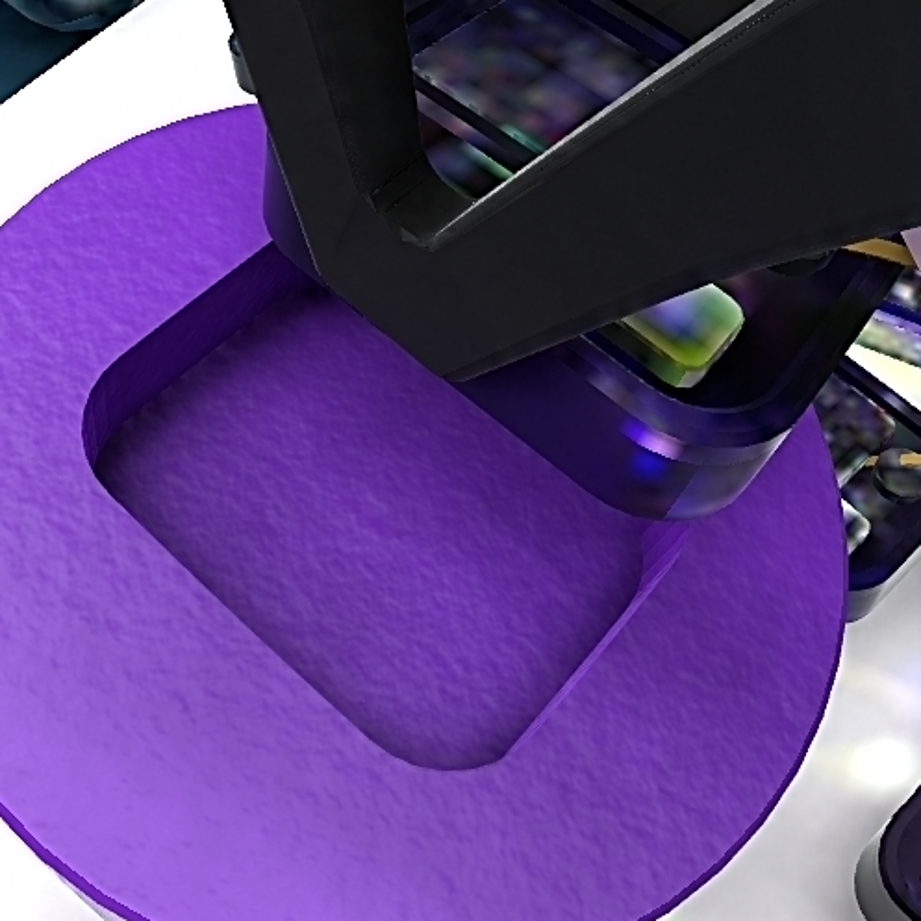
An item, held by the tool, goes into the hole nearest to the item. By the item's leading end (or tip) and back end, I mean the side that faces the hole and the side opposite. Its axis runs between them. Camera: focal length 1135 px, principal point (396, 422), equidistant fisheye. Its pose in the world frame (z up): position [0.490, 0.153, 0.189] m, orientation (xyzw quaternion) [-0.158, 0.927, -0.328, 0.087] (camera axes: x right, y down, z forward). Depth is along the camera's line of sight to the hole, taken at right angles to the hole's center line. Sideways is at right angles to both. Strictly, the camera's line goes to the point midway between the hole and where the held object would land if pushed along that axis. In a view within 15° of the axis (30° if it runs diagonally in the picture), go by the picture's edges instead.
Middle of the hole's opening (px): (395, 461)
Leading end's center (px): (573, 251)
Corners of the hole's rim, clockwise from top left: (37, 421), (346, 185), (726, 495), (460, 819)
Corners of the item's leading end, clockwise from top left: (215, 212), (491, 27), (883, 295), (679, 574)
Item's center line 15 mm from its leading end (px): (620, 129)
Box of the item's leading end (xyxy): [215, 27, 883, 574]
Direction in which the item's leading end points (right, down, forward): [-0.14, 0.53, 0.84]
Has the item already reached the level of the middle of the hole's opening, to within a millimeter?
No
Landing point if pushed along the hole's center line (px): (521, 355)
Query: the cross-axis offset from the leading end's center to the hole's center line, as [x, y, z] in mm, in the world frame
[7.2, 17.0, 0.6]
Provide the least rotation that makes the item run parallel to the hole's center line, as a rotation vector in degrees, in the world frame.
[-2, -3, 0]
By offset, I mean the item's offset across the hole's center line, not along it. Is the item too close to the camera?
No.
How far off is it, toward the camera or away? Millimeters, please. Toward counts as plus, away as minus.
-17 mm
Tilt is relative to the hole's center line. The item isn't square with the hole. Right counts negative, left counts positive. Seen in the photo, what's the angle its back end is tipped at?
3°
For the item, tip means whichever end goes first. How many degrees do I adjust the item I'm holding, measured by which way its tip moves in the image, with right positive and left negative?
-3°
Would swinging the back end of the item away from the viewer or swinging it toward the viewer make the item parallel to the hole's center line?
Toward
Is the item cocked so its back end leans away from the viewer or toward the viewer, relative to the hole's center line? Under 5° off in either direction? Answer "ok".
ok
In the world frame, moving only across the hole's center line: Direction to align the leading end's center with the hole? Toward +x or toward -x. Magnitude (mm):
+x, 7 mm
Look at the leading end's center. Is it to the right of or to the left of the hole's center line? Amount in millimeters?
Right, 7 mm
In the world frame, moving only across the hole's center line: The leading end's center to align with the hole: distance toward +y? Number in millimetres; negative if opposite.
17
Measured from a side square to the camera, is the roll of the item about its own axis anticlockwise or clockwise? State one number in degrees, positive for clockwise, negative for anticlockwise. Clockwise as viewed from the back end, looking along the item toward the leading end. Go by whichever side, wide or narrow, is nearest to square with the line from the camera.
19
